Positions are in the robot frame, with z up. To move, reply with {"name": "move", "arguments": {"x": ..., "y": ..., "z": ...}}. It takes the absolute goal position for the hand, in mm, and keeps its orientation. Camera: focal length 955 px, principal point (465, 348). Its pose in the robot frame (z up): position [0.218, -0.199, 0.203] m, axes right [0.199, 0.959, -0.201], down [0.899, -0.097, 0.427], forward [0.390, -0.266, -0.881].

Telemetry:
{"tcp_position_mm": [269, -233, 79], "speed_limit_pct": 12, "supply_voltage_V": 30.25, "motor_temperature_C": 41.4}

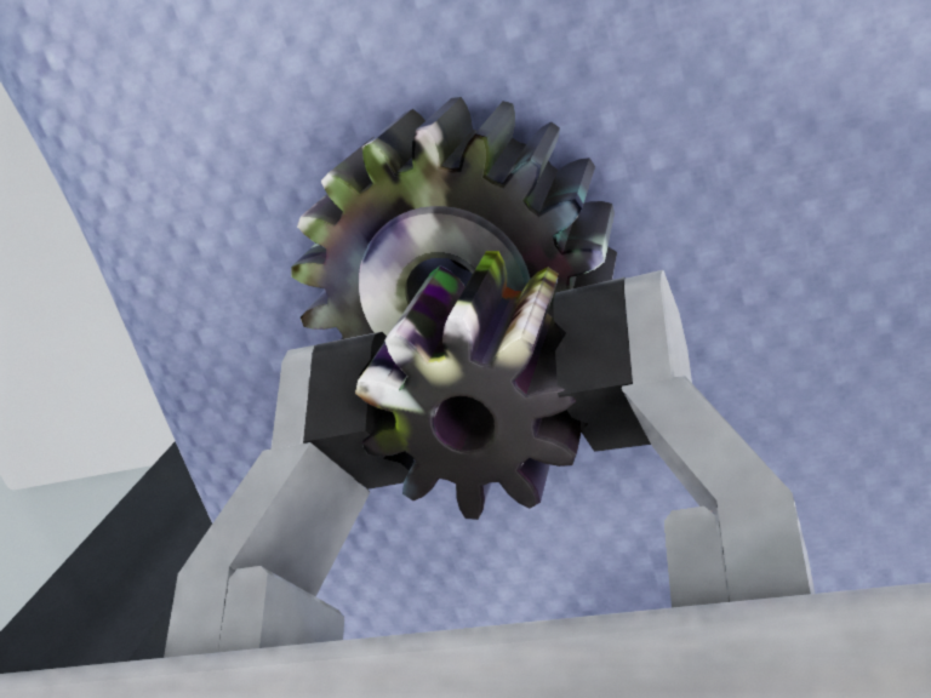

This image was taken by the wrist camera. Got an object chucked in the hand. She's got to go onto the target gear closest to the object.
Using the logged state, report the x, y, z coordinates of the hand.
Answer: [269, -233, 79]
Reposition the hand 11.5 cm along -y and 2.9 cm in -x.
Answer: {"name": "move", "arguments": {"x": 240, "y": -348, "z": 79}}
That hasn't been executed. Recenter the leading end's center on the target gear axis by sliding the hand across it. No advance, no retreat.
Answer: {"name": "move", "arguments": {"x": 261, "y": -241, "z": 79}}
